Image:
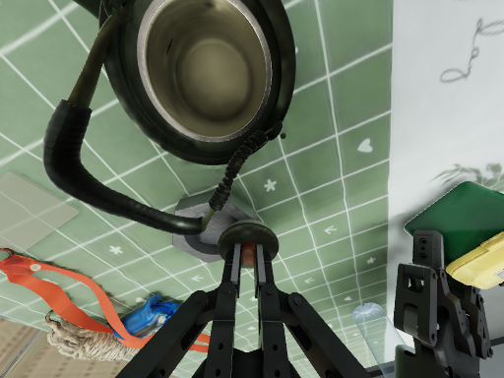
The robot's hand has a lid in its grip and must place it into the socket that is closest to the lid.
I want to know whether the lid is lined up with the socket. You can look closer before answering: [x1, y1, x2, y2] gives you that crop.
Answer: [130, 140, 360, 370]
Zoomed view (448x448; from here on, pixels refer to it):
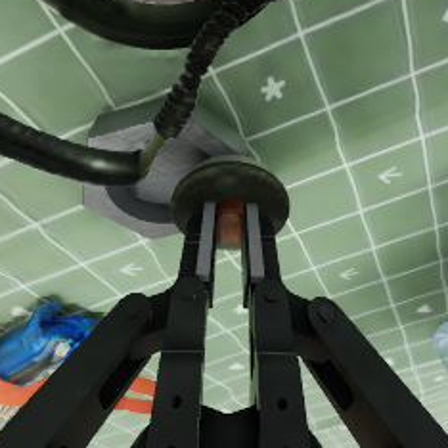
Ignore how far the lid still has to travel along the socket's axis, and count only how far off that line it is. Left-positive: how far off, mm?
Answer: -34 mm
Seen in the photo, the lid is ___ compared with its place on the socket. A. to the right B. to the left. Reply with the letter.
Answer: A
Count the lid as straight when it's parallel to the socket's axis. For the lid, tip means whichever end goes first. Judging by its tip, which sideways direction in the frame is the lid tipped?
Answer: Right
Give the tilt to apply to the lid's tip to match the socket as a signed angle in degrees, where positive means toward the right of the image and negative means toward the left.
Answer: -5°
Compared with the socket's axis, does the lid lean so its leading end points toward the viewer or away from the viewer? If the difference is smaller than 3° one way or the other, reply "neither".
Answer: neither
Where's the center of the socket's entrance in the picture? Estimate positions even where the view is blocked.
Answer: (164, 184)
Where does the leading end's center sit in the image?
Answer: (230, 190)
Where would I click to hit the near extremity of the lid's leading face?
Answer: (233, 154)
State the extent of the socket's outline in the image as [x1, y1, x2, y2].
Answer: [104, 139, 222, 223]
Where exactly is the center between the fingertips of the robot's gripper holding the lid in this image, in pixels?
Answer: (229, 227)
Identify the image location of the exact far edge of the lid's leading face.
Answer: (227, 222)
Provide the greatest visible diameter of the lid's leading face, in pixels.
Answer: 93
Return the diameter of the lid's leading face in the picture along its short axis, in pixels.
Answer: 68
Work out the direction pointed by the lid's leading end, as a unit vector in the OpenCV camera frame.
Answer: [-0.01, -0.48, 0.88]
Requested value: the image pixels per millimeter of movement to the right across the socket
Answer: 1.9
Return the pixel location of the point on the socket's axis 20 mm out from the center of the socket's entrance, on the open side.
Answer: (160, 216)
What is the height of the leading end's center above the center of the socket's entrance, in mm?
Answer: 4
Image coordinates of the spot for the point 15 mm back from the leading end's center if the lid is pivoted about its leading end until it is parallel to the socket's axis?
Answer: (232, 213)
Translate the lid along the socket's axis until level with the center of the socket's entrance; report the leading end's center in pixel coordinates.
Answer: (229, 185)
